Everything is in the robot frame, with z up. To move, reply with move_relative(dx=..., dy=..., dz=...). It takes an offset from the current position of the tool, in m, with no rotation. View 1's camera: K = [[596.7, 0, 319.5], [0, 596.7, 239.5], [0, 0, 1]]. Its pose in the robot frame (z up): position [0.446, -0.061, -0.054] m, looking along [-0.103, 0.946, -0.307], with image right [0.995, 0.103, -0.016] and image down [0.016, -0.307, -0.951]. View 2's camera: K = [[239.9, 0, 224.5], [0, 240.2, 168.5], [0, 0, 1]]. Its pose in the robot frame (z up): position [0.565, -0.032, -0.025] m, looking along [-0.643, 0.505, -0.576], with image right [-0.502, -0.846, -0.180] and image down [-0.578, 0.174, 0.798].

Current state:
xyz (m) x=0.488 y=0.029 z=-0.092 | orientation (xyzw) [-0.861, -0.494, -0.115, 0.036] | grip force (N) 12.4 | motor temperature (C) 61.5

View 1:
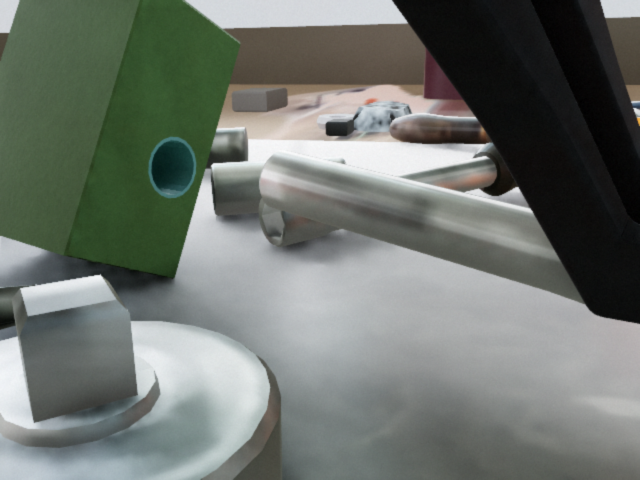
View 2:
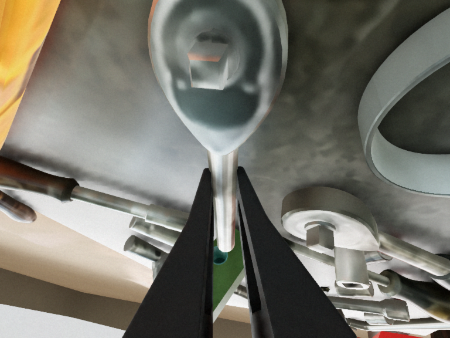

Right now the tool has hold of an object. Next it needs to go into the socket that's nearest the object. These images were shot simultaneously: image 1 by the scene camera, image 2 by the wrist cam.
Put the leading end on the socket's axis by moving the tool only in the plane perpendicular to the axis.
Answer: move_relative(dx=0.004, dy=0.007, dz=-0.003)
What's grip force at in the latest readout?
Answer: 12.4 N
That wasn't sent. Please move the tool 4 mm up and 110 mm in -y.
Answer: move_relative(dx=0.000, dy=-0.110, dz=0.004)
